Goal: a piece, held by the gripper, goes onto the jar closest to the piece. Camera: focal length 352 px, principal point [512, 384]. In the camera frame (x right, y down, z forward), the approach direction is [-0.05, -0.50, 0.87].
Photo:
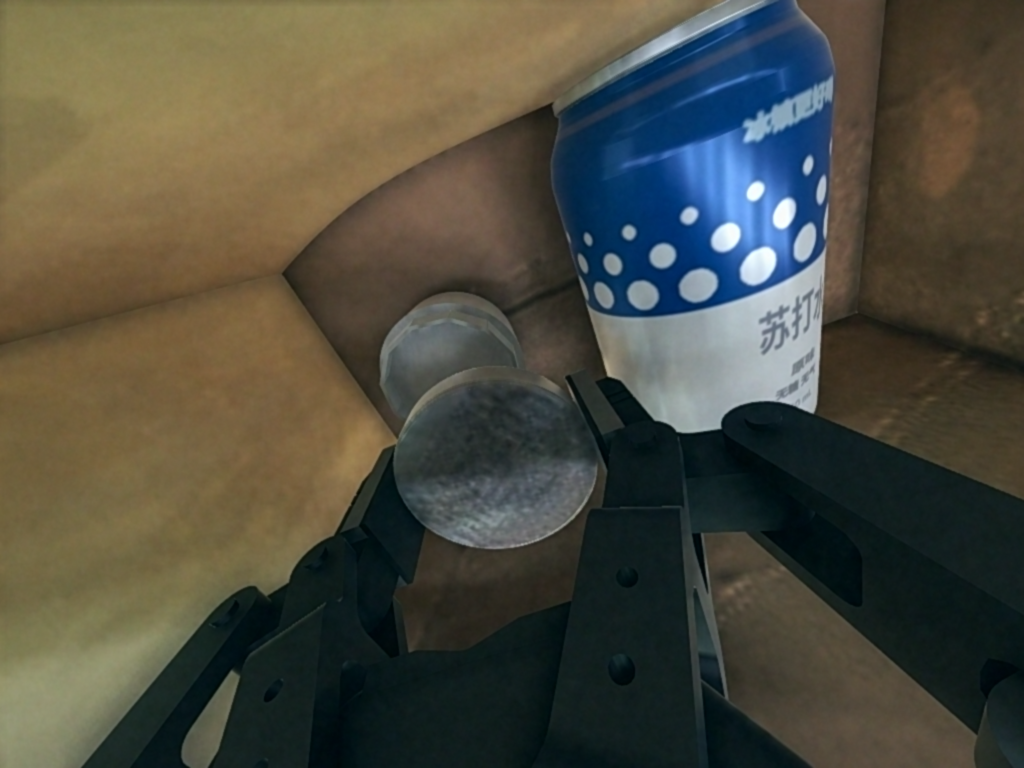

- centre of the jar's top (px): [451, 385]
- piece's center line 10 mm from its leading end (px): [496, 471]
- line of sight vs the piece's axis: 34°
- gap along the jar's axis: 26.7 mm

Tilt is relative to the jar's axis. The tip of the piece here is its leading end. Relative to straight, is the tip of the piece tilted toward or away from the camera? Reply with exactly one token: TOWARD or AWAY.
AWAY

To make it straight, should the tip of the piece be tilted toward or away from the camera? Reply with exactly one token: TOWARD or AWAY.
TOWARD

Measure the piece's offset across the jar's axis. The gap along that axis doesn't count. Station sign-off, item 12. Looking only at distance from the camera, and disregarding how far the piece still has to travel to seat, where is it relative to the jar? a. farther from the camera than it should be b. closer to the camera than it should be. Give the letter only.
a

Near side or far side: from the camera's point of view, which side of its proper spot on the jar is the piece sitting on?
Far side

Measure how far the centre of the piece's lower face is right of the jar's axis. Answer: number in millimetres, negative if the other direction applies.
16.4

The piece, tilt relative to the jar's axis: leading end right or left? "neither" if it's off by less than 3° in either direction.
neither

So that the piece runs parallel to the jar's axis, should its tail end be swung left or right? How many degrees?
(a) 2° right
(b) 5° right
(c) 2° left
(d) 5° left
a
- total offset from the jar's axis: 17.6 mm
